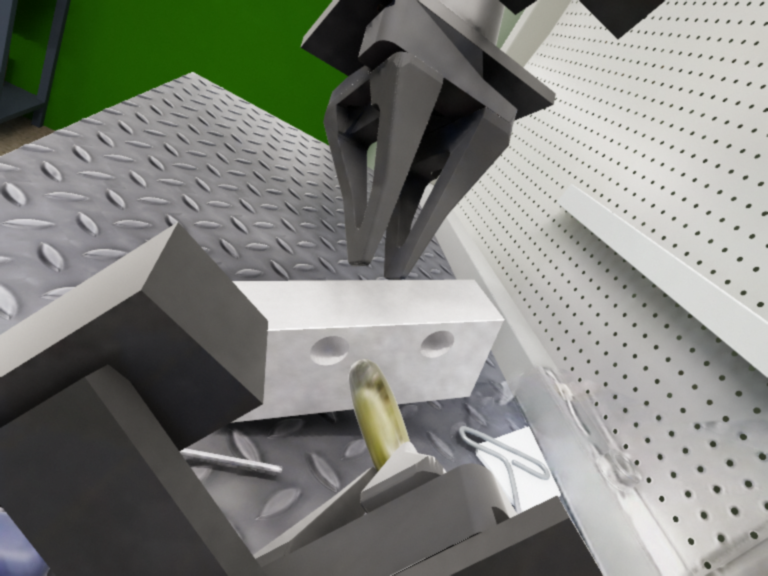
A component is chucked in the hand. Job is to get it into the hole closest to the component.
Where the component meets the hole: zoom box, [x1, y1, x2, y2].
[230, 260, 460, 490]
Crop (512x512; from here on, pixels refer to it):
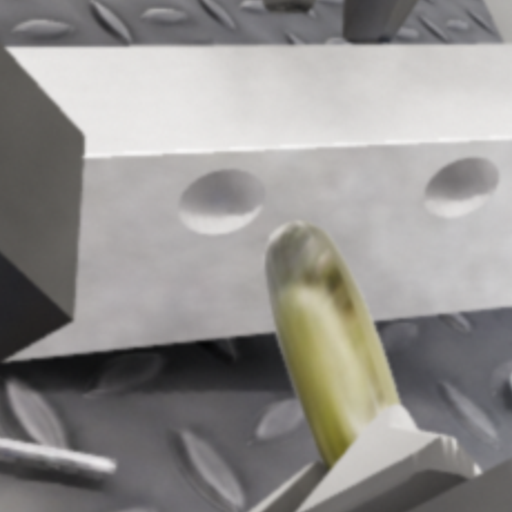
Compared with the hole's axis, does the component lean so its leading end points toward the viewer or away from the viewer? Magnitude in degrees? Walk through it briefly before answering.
If it were straight, the component would be seen about 49° from end-on
It's seen about 58° from end-on
Its tail end leans 58 - 49 = 9° away from the viewer, so its leading end points toward the viewer
=> Toward, 9 degrees
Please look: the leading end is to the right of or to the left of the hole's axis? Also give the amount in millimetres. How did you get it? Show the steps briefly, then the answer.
Leading end at (292, 234), hole at (222, 202)
Gap along the axis ≈ 15.2 mm
Pushed straight in, it lands at (275, 185)
Its miss has a component of 55.4 px to the right
Scale that way ≈ 4.55 px/mm
Offset = 55.4 / 4.55 = 12.2 mm
=> Right, 12.2 mm
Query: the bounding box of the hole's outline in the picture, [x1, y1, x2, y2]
[177, 169, 265, 234]
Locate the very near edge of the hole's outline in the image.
(211, 172)
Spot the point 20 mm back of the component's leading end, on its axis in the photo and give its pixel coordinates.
(320, 316)
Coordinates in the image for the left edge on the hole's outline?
(179, 216)
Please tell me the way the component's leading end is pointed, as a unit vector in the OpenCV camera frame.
[-0.32, -0.70, 0.64]
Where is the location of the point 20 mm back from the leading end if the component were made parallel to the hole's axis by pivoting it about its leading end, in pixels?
(317, 308)
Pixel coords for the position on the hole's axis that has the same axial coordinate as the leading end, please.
(236, 253)
